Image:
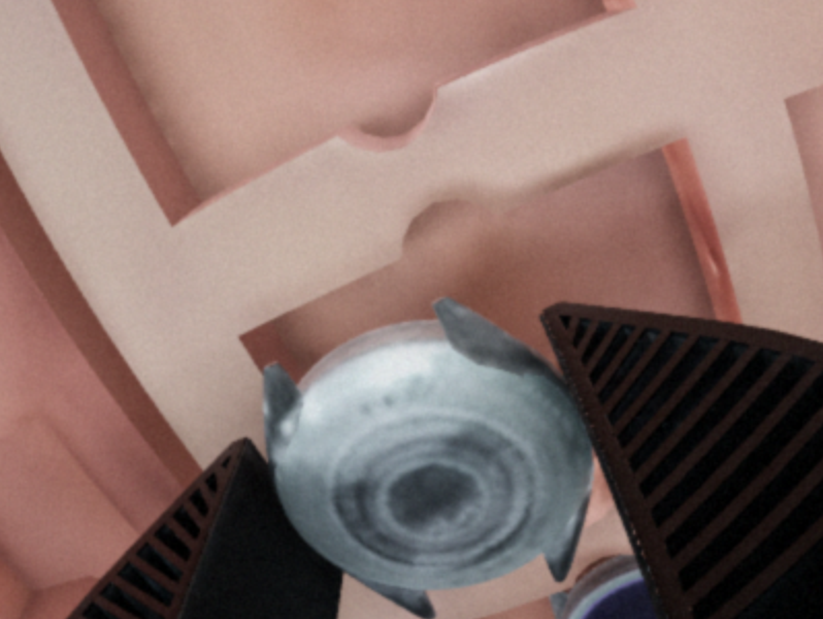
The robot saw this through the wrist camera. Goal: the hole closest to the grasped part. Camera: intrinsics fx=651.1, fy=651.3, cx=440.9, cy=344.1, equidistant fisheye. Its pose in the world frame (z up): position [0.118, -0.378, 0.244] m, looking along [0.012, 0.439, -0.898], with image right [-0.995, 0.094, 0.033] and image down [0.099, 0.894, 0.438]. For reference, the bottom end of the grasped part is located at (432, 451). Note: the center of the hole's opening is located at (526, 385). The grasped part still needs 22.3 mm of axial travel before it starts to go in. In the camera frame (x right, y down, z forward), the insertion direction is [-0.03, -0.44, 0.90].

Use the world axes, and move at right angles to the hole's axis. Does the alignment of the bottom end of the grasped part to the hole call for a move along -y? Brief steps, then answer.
Move right ≈ 15.8 mm, along [-1.00, -0.08, 0.00]
Move farther from the camera ≈ 5.4 mm, along [-0.08, 1.00, 0.00]
y: 15.8 × -0.08 + 5.4 × 1.0 = 4.1 mm
Answer: No
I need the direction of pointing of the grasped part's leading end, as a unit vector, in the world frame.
[0.01, -0.04, -1.00]
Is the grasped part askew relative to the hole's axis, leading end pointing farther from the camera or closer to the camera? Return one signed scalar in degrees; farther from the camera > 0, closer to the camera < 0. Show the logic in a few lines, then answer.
Leading end at (432, 451)
10 mm back along its center line: (435, 499)
If it were straight, that would be at (434, 497)
The difference has a component of 2.4 px farther from the camera
At about 6.17 px/mm, that's 2.4 / 6.17 = 0.4 mm
Its rear end leans asin(0.4 / 10) = 2° that way, so its leading end points closer to the camera
Answer: -2
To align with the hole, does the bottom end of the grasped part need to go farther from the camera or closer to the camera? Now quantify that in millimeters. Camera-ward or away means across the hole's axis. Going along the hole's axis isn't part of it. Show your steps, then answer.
Leading end at (432, 451), hole at (526, 385)
Gap along the axis ≈ 22.3 mm
Pushed straight in, it lands at (429, 374)
Its miss has a component of 27.9 px closer to the camera
Scale that way ≈ 5.16 px/mm
Offset = 27.9 / 5.16 = 5.4 mm
Answer: Farther, 5.4 mm
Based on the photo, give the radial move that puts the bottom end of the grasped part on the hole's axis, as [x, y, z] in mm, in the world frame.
[-16.1, 4.1, 0.0]
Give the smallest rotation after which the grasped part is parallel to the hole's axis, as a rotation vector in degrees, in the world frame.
[2, 0, 0]
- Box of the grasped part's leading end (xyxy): [282, 314, 580, 555]
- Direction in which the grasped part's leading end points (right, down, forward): [-0.04, -0.47, 0.88]
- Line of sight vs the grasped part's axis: 38°
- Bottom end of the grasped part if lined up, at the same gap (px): (548, 463)
